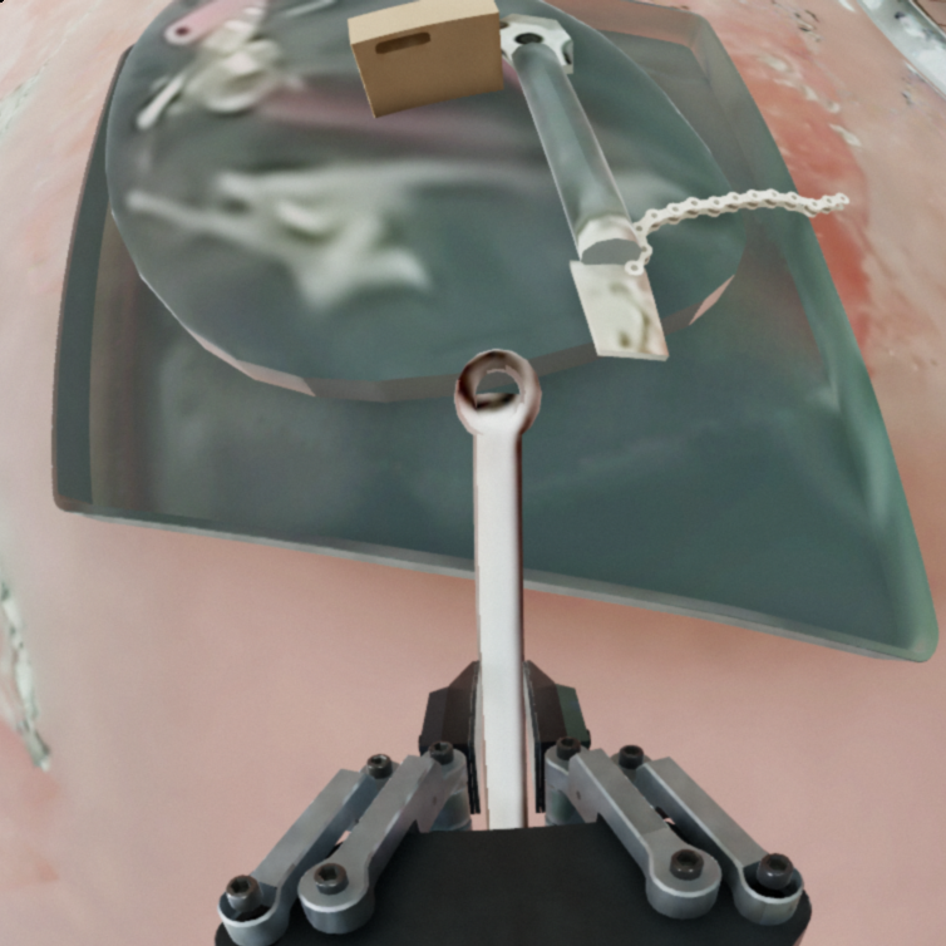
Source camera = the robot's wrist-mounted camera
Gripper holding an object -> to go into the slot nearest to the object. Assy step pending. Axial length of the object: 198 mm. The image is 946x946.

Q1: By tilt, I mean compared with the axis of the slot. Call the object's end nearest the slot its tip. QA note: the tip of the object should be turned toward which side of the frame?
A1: Left
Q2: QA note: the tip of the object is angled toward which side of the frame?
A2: Right
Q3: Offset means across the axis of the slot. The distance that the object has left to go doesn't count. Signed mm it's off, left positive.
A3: -8 mm
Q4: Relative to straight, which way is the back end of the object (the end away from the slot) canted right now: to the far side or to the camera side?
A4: Far side
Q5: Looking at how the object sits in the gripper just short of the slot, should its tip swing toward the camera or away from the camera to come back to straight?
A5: Its tip should swing 11° away from the camera.
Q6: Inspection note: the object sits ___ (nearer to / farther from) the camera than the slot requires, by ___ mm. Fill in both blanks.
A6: Nearer to, 13 mm
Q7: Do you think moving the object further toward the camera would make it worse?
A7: Yes
